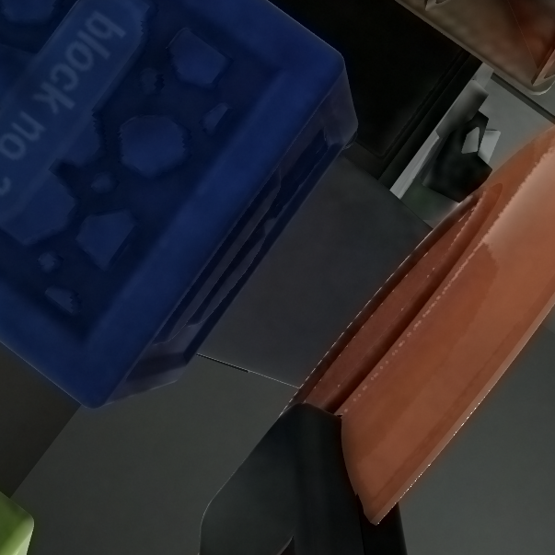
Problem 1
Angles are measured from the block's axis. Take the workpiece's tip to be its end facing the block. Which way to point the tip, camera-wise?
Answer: Away from the camera.

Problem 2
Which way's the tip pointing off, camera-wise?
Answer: Toward the camera.

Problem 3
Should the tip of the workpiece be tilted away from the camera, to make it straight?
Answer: Yes

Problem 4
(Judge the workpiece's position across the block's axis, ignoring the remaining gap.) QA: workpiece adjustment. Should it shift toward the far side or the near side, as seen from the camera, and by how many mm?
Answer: Far side, 3.8 mm

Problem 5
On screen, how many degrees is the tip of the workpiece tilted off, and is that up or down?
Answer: 4°, up

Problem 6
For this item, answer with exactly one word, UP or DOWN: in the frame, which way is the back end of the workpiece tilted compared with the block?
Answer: DOWN

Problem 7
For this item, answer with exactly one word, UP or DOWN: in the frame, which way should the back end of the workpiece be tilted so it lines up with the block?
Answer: UP
